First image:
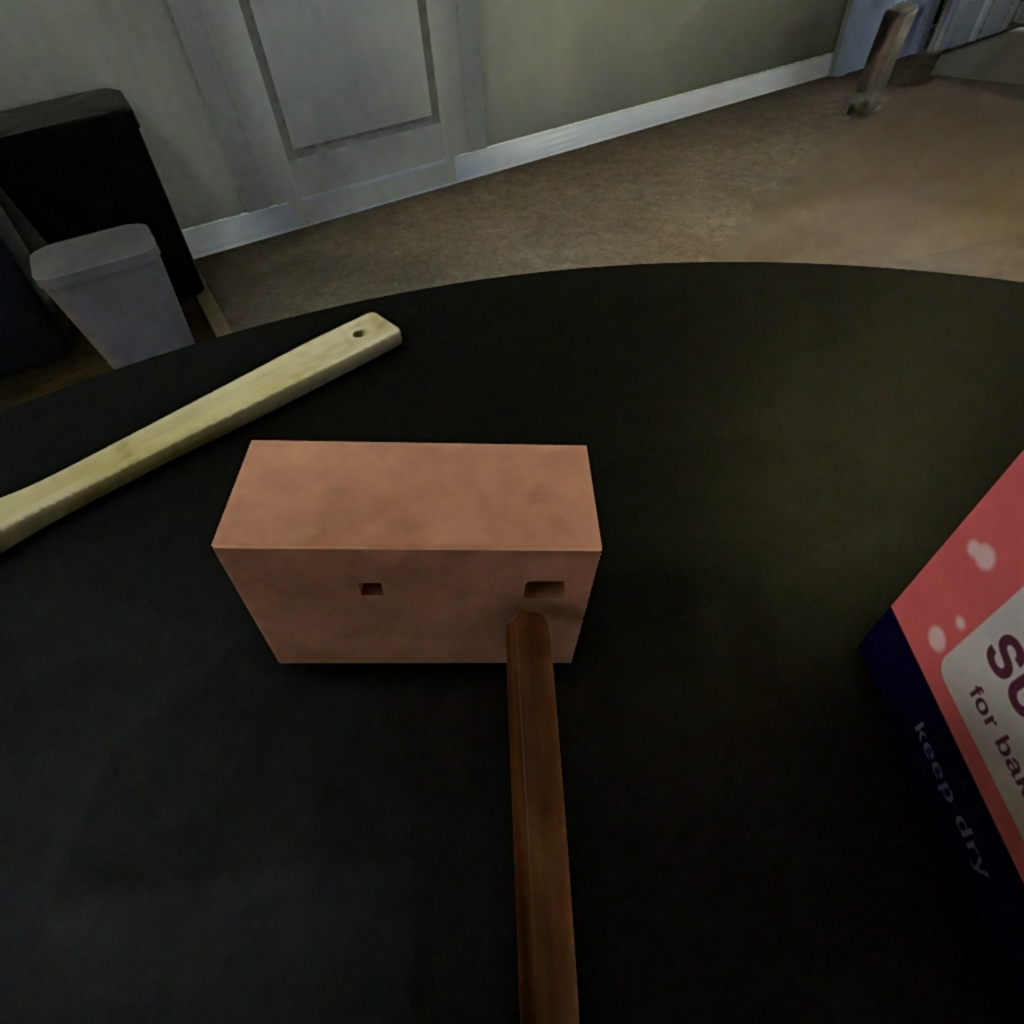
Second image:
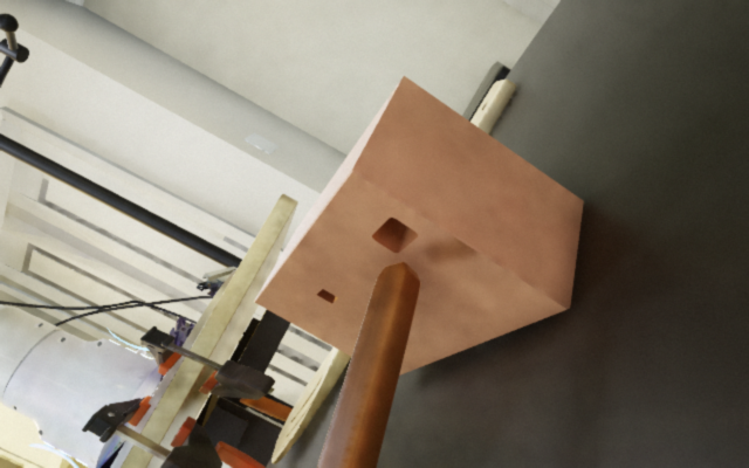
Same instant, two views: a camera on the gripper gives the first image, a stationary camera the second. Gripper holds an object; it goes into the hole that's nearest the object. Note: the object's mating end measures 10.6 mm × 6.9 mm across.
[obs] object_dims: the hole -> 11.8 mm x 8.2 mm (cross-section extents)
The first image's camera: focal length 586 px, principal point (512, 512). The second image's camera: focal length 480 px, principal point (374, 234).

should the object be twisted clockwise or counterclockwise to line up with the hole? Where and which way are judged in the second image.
counterclockwise
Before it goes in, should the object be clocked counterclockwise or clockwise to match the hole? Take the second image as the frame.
counterclockwise
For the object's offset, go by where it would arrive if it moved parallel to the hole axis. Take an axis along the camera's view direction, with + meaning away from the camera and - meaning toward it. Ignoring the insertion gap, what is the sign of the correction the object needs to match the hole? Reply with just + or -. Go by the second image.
-
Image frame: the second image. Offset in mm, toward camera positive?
-6.6 mm
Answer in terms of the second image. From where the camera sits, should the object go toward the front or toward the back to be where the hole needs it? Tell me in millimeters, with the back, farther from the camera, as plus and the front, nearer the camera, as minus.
-6.6 mm
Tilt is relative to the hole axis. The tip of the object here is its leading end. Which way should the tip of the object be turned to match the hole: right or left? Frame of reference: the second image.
Right
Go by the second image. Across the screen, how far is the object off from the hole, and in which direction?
4.7 mm to the right
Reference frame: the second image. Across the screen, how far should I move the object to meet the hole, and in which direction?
4.7 mm to the left
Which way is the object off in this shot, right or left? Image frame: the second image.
It's off to the right.
